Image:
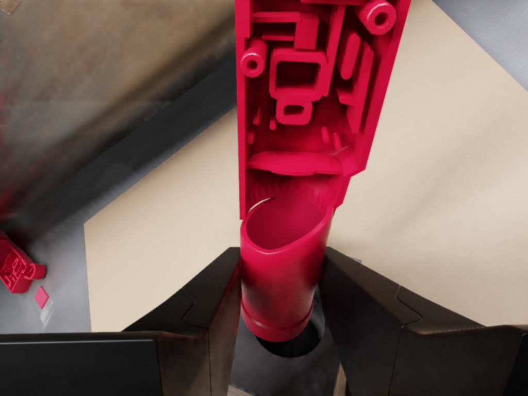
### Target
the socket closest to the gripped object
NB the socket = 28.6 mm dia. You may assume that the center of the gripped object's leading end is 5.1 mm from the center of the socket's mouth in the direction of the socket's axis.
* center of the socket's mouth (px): (288, 319)
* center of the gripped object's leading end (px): (275, 309)
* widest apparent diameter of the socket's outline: 74 px
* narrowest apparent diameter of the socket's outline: 69 px
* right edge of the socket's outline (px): (324, 323)
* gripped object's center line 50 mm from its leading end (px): (285, 216)
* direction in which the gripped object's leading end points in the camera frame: [-0.03, 0.76, 0.65]
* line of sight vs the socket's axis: 26°
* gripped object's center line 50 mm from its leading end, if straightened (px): (278, 223)
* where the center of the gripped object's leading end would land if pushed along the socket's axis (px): (275, 315)
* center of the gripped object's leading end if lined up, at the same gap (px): (288, 313)

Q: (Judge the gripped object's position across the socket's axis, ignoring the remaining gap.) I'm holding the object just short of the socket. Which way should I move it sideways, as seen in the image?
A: Right.

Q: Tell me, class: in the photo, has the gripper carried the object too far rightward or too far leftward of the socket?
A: It has carried it too far leftward.

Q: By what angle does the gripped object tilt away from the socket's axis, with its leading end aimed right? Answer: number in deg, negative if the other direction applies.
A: -2

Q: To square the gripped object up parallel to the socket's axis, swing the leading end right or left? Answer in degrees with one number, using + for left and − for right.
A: -2

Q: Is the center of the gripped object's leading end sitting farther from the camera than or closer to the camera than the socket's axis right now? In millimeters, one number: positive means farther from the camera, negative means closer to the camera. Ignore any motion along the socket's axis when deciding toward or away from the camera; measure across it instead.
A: 1.1

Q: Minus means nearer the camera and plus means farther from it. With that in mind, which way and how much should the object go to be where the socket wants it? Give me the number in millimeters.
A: -1.1 mm

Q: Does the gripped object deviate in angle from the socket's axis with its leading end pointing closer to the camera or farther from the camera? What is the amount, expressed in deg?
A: closer, 4°

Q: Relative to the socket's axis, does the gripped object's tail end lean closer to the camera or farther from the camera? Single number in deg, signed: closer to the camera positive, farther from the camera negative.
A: -4
